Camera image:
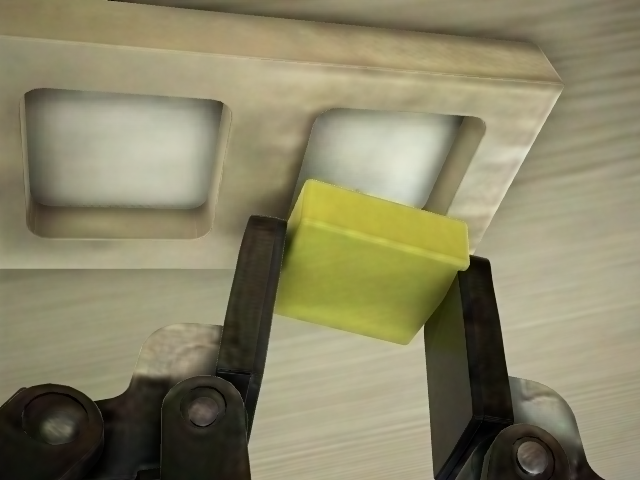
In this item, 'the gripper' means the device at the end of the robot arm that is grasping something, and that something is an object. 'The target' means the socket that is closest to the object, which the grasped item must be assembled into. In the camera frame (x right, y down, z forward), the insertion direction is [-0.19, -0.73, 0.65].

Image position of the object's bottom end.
(362, 246)
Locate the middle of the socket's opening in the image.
(381, 182)
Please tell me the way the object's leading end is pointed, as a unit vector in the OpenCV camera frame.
[0.08, -0.76, 0.65]
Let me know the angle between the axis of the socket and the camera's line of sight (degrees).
46°
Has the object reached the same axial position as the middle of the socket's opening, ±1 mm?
No
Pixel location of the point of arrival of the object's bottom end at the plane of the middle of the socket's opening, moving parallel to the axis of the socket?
(348, 203)
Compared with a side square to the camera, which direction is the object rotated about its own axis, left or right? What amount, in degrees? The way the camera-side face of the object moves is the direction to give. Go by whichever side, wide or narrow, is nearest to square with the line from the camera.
Right, 18°
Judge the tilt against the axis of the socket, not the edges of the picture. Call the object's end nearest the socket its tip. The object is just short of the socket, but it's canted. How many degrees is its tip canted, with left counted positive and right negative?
-15°
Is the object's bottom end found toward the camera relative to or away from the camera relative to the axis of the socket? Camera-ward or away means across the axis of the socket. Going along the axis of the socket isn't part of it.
Away
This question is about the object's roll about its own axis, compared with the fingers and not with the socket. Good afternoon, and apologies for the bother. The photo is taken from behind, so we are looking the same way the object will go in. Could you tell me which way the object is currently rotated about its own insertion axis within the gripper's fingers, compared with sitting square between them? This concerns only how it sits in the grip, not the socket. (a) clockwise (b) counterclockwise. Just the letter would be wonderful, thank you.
a
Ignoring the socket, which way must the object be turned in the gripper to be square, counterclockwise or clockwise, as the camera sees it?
It must be turned counterclockwise in the gripper.
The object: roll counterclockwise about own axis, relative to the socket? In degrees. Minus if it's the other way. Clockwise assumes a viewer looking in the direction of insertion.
-4
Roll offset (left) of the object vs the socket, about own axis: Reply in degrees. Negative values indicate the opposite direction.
-4
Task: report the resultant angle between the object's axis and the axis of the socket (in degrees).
15°
